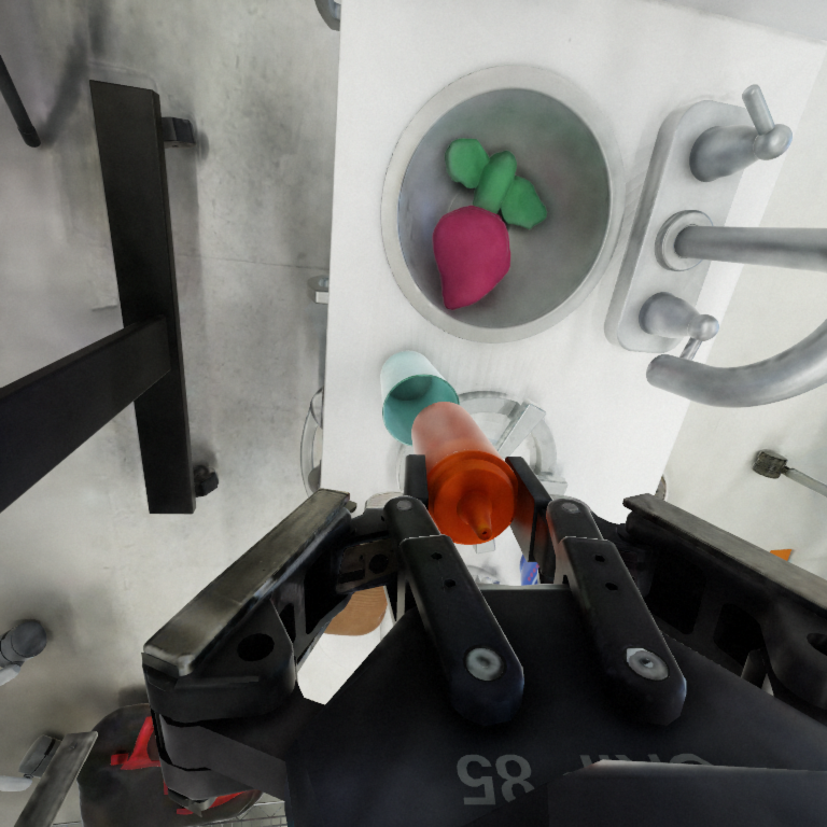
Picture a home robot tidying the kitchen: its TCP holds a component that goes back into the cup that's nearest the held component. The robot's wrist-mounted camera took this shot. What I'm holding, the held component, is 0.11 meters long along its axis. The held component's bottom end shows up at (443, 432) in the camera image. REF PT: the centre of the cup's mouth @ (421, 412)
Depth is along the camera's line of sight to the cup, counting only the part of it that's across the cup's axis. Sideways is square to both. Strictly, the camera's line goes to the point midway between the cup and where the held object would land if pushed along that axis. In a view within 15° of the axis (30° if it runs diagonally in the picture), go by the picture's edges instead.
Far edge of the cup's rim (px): (435, 442)

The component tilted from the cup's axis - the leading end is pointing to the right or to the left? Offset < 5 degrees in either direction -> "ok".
ok
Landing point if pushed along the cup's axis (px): (432, 408)
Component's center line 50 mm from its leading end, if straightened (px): (467, 483)
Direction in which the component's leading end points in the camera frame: [-0.05, -0.23, 0.97]

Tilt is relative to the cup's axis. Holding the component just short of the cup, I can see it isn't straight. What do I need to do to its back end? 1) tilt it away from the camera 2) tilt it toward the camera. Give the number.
1
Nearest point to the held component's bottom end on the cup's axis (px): (431, 435)
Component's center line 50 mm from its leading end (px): (456, 465)
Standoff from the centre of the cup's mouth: 0.0322 m

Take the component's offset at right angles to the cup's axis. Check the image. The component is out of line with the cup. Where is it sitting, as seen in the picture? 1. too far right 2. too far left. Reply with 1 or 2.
1

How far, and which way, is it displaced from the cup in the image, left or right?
6.4 mm right
